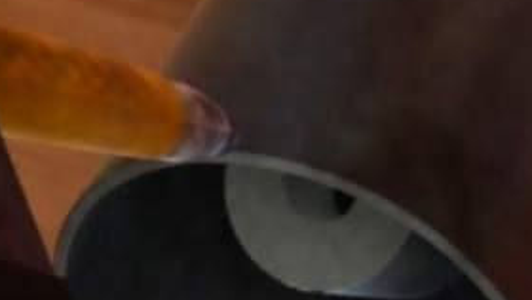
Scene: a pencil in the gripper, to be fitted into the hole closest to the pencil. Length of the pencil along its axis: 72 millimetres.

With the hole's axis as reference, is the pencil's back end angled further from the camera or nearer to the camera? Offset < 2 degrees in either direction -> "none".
Nearer

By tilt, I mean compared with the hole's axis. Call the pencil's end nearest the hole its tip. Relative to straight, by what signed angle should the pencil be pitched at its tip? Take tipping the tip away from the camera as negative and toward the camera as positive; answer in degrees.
+4°

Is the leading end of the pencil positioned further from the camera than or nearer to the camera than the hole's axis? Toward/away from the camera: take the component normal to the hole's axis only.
Nearer

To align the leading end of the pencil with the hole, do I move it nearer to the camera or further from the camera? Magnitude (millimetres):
6.0 mm further

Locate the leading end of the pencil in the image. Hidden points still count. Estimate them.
(218,132)

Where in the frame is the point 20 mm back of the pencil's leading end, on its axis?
(99,104)

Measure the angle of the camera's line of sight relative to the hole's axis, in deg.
24

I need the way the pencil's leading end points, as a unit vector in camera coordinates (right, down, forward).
[0.47, 0.18, 0.87]

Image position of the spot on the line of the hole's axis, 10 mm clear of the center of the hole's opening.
(270,173)

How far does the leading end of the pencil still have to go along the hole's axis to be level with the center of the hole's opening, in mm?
32.3 mm

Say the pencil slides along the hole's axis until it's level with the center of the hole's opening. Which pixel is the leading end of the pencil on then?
(389,169)
